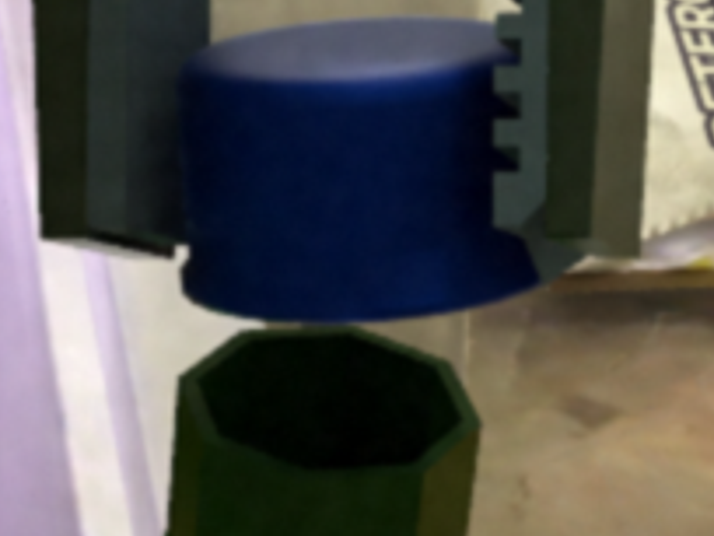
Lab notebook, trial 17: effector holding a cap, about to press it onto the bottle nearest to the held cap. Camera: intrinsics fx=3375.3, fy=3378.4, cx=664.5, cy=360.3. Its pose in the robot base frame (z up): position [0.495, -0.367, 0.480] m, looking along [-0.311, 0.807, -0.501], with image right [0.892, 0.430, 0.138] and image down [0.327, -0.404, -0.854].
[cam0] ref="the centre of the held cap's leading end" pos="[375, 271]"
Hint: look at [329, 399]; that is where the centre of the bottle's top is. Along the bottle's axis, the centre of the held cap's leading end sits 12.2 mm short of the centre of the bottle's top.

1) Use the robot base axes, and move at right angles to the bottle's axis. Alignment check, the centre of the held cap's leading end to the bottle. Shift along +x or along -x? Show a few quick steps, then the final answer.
Move right ≈ -2.6 mm, along [0.89, 0.46, 0.00]
Move farther from the camera ≈ -0.6 mm, along [-0.46, 0.89, 0.00]
x: -2.6 × 0.89 + -0.6 × -0.46 = -2.0 mm
So: -x
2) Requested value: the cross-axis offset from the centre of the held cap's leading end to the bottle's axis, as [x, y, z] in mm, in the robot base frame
[-2.0, -1.8, 0.0]
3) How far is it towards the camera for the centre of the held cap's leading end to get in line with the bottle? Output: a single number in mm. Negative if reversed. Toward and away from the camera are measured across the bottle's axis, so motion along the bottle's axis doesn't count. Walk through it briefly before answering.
Leading end at [375, 271], bottle at [329, 399]
Gap along the axis ≈ 12.2 mm
Pushed straight on, it lands at [361, 398]
Its miss has a component of 4.1 px farther from the camera
Scale that way ≈ 6.3 px/mm
Offset = 4.1 / 6.3 = 0.7 mm
So: 0.7
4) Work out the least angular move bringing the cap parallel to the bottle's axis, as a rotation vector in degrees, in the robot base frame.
[8, 16, 0]
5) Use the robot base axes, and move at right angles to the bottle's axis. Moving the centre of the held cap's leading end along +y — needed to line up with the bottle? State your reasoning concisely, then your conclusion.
Move right ≈ -2.6 mm, along [0.89, 0.46, 0.00]
Move farther from the camera ≈ -0.6 mm, along [-0.46, 0.89, 0.00]
y: -2.6 × 0.46 + -0.6 × 0.89 = -1.7 mm
So: no
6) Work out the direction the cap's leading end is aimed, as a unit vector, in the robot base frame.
[0.27, -0.14, -0.95]
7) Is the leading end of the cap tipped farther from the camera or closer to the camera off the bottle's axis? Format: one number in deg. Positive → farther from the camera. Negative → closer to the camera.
-14
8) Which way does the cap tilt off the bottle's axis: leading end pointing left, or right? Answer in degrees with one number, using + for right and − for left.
10
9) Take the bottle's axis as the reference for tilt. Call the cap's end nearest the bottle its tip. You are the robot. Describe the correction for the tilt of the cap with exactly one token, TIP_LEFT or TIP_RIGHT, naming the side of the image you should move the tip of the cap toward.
TIP_LEFT
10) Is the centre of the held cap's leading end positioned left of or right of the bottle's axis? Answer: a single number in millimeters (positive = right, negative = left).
2.6
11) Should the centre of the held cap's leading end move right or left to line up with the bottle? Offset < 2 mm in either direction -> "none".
left
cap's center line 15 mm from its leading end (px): [361, 89]
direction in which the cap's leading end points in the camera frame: [0.05, 0.96, 0.28]
